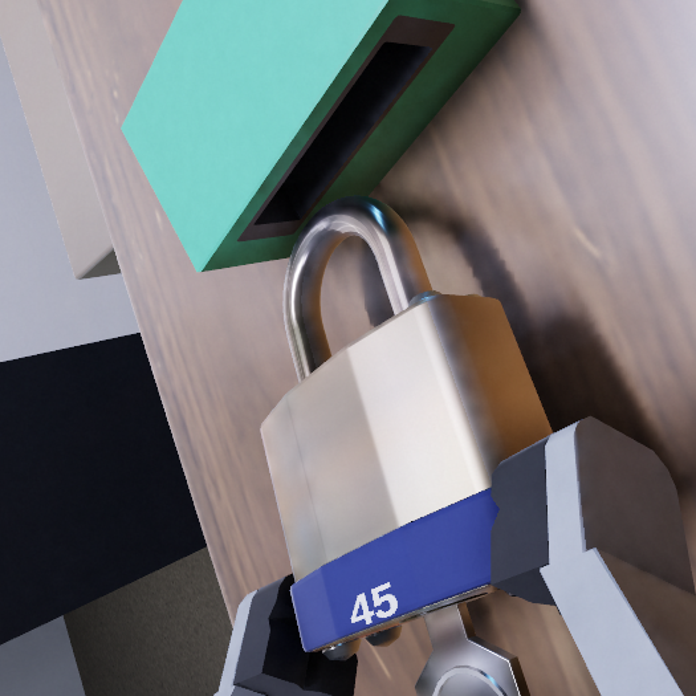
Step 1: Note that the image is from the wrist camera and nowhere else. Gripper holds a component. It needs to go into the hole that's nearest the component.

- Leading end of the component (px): (322, 212)
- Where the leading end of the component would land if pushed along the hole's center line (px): (315, 200)

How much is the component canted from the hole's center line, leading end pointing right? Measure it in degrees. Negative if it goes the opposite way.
12

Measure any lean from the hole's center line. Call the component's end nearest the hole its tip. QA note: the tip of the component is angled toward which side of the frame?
Right

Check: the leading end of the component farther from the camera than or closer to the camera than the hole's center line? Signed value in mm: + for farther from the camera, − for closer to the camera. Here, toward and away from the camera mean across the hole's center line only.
15.1
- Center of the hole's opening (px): (336, 142)

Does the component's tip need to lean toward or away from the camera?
It needs to lean toward the camera.

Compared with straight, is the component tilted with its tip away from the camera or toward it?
It's tilted with its tip away from the camera.
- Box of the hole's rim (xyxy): [252, 41, 433, 225]
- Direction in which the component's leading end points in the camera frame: [-0.29, -0.86, 0.43]
